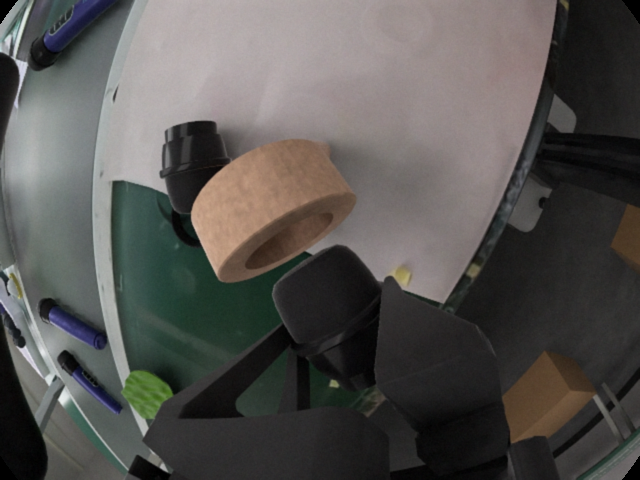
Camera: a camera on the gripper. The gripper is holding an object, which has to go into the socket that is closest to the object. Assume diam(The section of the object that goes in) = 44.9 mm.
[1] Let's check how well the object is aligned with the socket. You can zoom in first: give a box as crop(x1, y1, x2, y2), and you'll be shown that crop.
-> crop(90, 110, 400, 420)
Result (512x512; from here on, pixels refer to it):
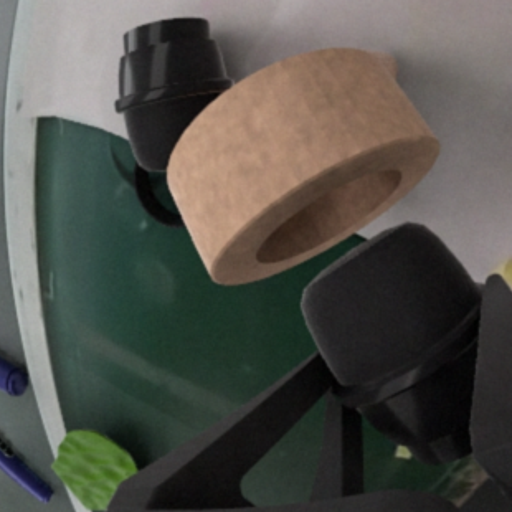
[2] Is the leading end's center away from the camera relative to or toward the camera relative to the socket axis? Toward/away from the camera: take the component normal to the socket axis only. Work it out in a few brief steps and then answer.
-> Leading end at (351, 249), socket at (330, 219)
Gap along the axis ≈ 13.2 mm
Pushed straight in, it lands at (327, 208)
Its miss has a component of 11.4 px toward the camera
Scale that way ≈ 0.87 px/mm
Offset = 11.4 / 0.87 = 13.1 mm
Answer: toward
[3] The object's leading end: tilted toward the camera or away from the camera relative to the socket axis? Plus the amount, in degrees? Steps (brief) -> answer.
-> If it were straight, the object would be seen about 81° from end-on
It's seen about 90° from end-on
Its tail end leans 90 - 81 = 9° away from the camera, so its leading end points toward the camera
Answer: toward, 9°
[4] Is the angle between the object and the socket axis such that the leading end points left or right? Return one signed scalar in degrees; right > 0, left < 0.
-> -2
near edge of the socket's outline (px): (318, 198)
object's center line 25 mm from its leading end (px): (403, 326)
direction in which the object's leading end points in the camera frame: [-0.55, -0.83, 0.04]
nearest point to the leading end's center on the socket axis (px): (353, 256)
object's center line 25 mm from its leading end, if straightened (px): (401, 329)
